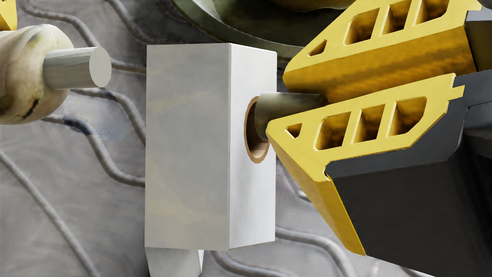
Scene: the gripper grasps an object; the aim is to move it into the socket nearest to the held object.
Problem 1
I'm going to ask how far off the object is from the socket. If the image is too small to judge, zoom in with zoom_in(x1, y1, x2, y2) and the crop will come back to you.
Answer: zoom_in(140, 50, 310, 220)
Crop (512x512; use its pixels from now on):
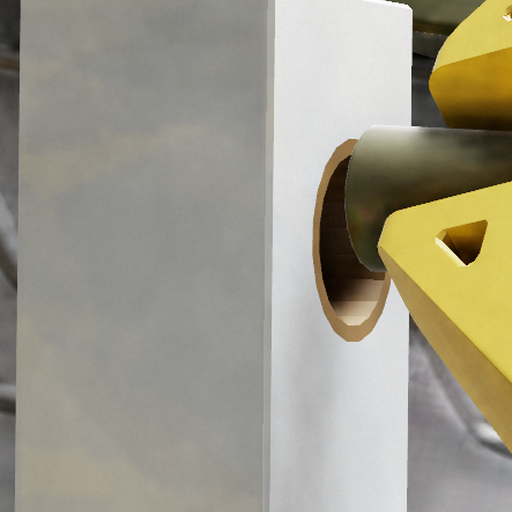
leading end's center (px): (373, 198)
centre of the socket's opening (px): (354, 240)
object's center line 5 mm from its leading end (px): (422, 198)
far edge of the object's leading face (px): (403, 198)
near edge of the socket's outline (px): (318, 240)
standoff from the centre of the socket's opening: 4.2 mm
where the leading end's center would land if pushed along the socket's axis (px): (333, 198)
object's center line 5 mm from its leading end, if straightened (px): (422, 198)
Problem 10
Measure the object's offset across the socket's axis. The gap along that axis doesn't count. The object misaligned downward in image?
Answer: No
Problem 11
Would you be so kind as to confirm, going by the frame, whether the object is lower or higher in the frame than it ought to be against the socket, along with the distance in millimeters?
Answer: Higher, 4.0 mm
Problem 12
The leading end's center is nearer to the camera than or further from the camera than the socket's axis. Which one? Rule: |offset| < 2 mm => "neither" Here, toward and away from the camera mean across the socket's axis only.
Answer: nearer
